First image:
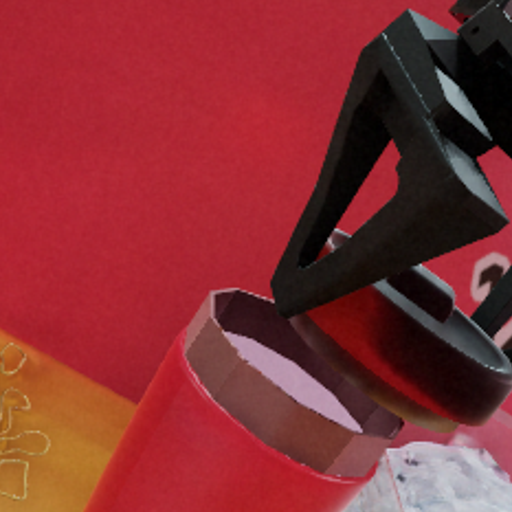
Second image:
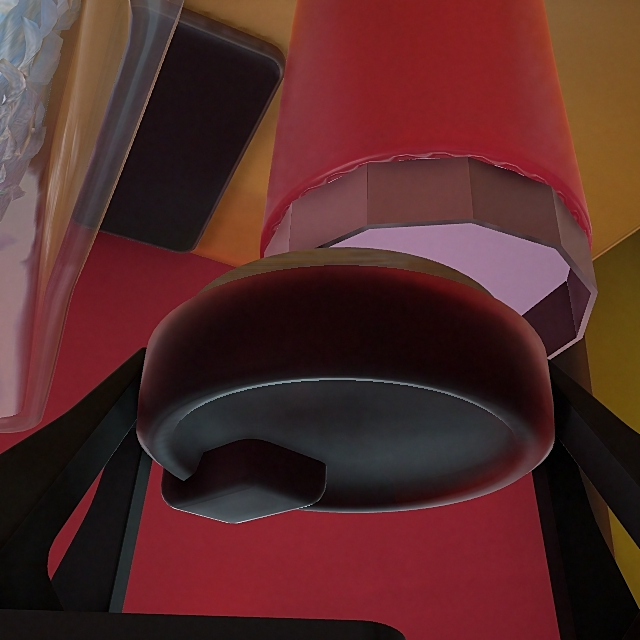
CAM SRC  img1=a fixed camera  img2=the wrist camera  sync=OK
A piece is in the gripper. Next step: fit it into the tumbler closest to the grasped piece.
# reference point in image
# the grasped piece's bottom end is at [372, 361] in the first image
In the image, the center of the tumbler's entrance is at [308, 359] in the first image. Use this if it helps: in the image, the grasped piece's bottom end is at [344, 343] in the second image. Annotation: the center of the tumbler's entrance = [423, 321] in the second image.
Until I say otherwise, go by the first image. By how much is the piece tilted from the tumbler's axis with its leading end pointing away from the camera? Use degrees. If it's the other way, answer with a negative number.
-1

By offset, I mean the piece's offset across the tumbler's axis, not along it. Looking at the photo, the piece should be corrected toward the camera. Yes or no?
Yes

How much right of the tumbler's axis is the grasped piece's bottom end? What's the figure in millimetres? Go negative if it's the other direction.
17
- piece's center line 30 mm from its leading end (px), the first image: [426, 291]
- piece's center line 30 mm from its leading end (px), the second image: [341, 473]
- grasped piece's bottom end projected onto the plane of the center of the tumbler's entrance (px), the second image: [344, 306]
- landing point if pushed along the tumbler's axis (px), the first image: [355, 383]

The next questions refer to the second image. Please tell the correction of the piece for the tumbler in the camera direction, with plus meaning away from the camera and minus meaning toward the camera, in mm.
+7 mm

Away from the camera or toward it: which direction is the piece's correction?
Away from the camera.
